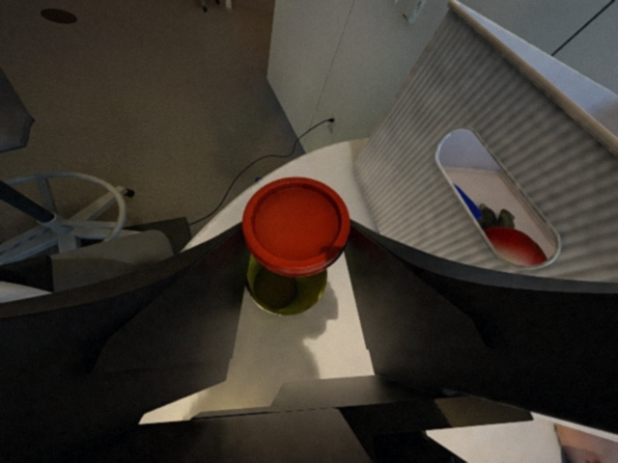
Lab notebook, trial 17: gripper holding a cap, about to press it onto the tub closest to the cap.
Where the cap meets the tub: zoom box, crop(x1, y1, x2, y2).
crop(170, 130, 420, 380)
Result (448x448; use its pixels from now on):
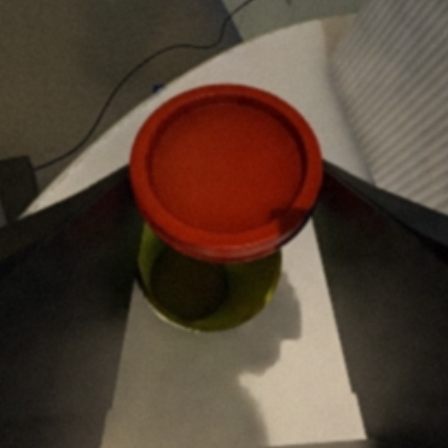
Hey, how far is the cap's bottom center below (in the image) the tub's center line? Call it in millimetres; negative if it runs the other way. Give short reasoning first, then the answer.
Bottom at (228,170), tub at (211,248)
Gap along the axis ≈ 23.9 mm
Pushed straight on, it lands at (212,201)
Its miss has a component of 47.4 px toward the top of the picture
Scale that way ≈ 2.61 px/mm
Offset = 47.4 / 2.61 = 18.2 mm
Final answer: -18.2
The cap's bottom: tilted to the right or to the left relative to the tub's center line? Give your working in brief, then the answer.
Bottom at (228,170)
10 mm back along its center line: (228,153)
If it were straight, that would be at (236,154)
The difference has a component of 8.6 px to the left
At about 3.37 px/mm, that's 8.6 / 3.37 = 2.6 mm
Its top leans asin(2.6 / 10) = 15° that way, so its bottom points to the right
Final answer: Right
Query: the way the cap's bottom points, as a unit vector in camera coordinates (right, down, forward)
[-0.05, 0.47, 0.88]
